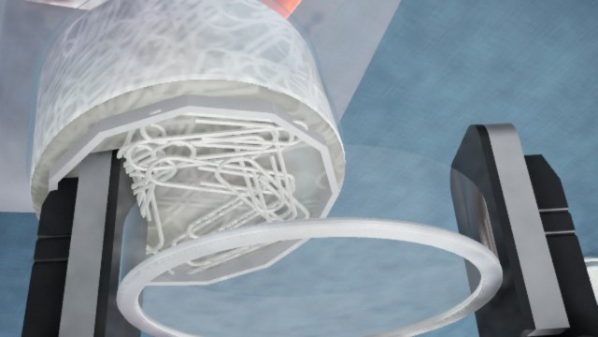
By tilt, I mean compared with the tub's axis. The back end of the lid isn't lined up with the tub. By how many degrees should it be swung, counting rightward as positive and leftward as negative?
+9°
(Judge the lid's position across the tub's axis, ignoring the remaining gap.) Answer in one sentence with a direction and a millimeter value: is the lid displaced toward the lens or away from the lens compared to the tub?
It is displaced 4 mm toward the lens.
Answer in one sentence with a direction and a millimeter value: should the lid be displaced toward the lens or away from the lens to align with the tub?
It should be displaced 4 mm away from the lens.
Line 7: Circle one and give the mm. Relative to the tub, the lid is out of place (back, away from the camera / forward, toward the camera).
Forward, toward the camera, 4 mm
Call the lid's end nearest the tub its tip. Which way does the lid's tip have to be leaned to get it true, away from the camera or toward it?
Away
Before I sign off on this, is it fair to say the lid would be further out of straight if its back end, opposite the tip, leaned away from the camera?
Yes
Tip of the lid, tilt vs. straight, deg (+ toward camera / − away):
9°
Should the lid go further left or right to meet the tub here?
left
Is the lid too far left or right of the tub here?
right
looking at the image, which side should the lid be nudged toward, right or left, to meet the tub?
left
